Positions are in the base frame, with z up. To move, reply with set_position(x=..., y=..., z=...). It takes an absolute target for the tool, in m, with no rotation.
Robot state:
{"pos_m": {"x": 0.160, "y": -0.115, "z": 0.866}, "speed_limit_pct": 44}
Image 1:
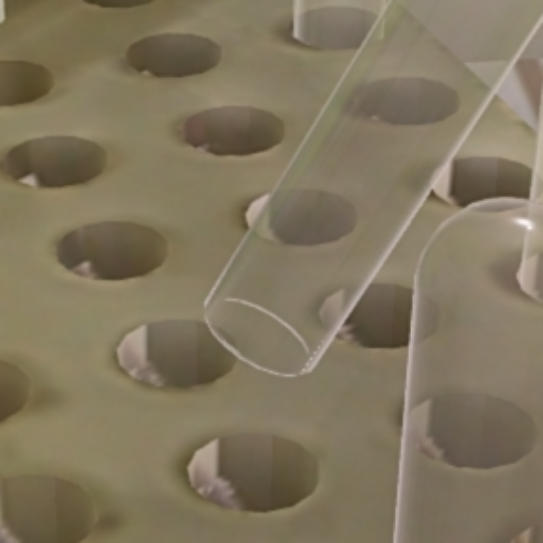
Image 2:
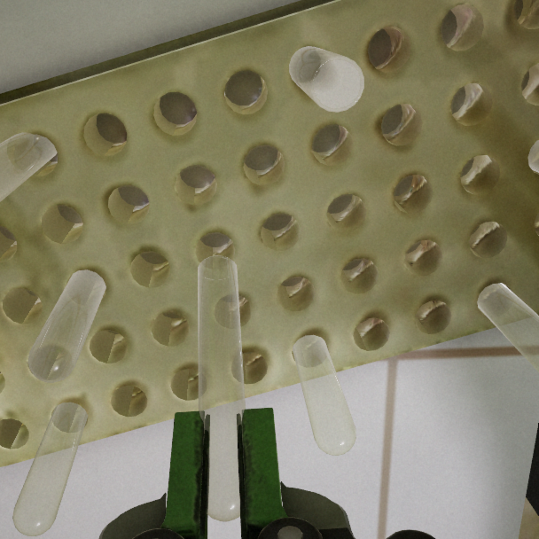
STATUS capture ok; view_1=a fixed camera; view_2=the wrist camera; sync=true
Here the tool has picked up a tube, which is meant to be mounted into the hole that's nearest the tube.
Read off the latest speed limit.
44%

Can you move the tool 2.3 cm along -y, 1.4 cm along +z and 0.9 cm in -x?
set_position(x=0.151, y=-0.138, z=0.880)
